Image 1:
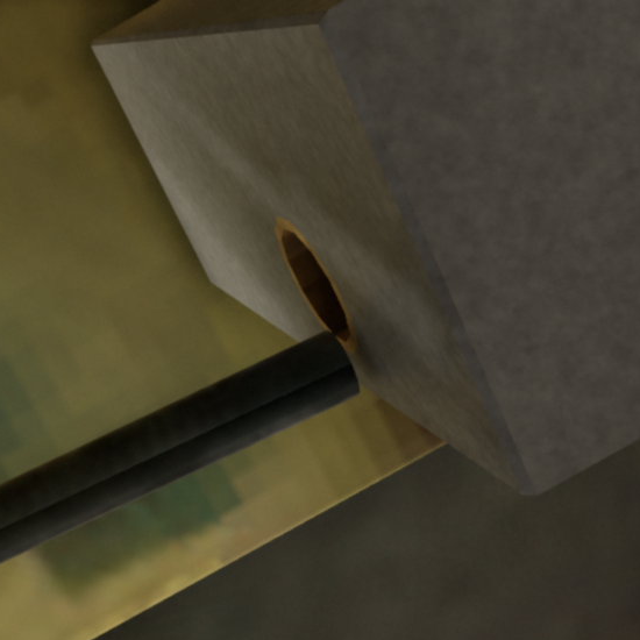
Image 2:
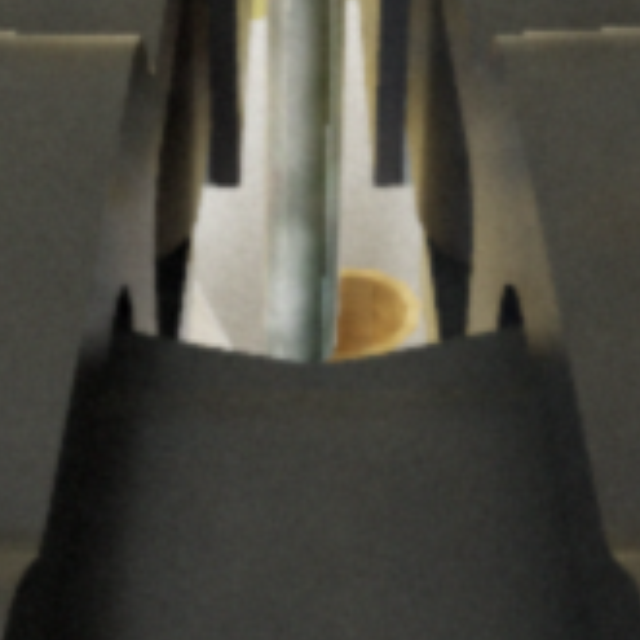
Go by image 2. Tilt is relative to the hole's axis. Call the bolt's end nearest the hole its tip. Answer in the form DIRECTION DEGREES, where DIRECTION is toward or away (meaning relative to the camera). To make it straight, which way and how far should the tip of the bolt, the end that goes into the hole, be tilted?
away 2

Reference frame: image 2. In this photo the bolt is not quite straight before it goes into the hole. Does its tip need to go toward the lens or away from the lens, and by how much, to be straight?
Away from the lens, 2°

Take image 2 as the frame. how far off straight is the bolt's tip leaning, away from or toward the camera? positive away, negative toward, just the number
-2°

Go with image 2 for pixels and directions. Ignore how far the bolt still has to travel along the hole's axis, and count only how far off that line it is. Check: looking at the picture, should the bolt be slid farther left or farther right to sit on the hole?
Farther right

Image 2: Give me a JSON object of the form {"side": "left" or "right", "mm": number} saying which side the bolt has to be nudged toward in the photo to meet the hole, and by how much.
{"side": "right", "mm": 3.6}

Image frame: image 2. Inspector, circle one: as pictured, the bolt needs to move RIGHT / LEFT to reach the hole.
Right

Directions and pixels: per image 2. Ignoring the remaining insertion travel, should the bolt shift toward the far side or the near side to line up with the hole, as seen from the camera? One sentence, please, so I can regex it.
It should shift toward the far side.

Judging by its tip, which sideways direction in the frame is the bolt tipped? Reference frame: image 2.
Left
